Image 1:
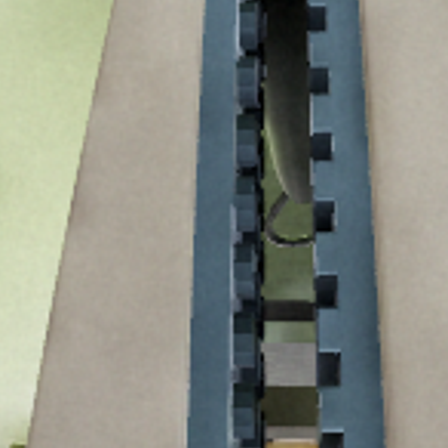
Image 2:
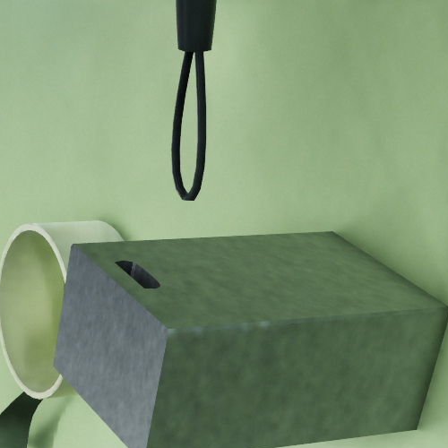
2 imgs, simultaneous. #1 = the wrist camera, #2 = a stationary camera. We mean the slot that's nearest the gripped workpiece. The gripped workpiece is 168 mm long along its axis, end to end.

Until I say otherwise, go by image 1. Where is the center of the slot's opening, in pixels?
[286, 310]

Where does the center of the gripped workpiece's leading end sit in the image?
[293, 244]

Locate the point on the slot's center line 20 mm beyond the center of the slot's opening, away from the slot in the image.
[292, 260]

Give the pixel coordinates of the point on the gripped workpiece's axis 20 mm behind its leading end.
[297, 194]

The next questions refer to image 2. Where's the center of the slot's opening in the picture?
[139, 274]

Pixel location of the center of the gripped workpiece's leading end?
[185, 201]

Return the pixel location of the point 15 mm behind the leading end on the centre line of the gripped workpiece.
[192, 111]

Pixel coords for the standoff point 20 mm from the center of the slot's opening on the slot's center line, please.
[159, 158]

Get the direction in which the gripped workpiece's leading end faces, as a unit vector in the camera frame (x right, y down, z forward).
[-0.02, 0.89, 0.46]

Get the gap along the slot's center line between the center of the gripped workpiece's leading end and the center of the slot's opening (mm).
12.8

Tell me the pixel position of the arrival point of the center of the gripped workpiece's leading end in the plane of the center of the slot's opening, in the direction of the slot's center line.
[172, 273]

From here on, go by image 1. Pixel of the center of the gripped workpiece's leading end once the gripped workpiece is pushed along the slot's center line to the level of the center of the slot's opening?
[289, 277]

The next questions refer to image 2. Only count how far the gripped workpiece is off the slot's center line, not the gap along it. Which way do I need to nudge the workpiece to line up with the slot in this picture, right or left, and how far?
Left, 5.3 mm

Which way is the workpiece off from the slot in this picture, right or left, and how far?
Right, 5.3 mm

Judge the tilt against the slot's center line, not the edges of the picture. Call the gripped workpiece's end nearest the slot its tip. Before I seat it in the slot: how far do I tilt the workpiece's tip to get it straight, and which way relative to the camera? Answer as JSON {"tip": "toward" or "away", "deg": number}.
{"tip": "toward", "deg": 3}

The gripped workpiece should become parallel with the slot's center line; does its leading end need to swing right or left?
Left

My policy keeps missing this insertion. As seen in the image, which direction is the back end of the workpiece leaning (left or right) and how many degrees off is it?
Left, 6 degrees

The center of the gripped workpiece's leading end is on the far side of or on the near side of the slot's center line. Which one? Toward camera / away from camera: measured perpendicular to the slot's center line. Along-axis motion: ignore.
Far side

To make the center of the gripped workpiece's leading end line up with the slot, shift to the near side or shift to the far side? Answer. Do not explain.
Near side
